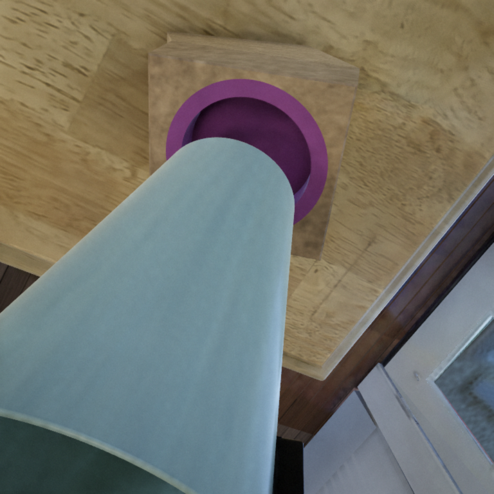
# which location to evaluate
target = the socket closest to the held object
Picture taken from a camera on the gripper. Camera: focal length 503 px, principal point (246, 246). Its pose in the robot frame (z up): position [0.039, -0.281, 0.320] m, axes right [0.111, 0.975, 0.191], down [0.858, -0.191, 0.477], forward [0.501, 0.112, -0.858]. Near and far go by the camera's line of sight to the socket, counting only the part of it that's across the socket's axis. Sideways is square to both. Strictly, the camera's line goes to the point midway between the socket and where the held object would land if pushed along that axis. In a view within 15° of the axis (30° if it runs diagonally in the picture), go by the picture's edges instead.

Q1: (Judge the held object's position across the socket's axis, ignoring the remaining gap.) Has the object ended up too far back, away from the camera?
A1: No
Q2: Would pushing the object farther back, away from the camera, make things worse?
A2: No
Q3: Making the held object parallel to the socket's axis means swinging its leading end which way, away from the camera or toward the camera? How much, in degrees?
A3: away, 9°
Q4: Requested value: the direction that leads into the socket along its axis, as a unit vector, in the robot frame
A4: [0.00, 0.39, -0.92]
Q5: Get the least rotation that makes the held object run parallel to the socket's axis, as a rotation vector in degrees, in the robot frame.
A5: [-3, -8, -4]
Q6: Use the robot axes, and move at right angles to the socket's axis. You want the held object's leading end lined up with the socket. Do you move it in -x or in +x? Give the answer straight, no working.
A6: +x
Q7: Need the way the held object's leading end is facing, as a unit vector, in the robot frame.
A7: [-0.15, 0.44, -0.88]
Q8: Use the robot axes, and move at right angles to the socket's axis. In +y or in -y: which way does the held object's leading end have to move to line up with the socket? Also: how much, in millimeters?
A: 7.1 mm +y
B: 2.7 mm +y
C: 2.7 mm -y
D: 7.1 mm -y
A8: C
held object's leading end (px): (228, 196)
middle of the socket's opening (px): (244, 163)
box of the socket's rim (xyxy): [181, 97, 310, 222]
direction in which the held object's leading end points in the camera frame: [0.25, -0.64, 0.73]
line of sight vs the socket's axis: 25°
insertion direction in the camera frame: [0.21, -0.51, 0.83]
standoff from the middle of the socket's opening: 42.9 mm
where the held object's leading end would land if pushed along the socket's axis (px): (249, 158)
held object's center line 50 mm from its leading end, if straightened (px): (192, 262)
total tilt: 9°
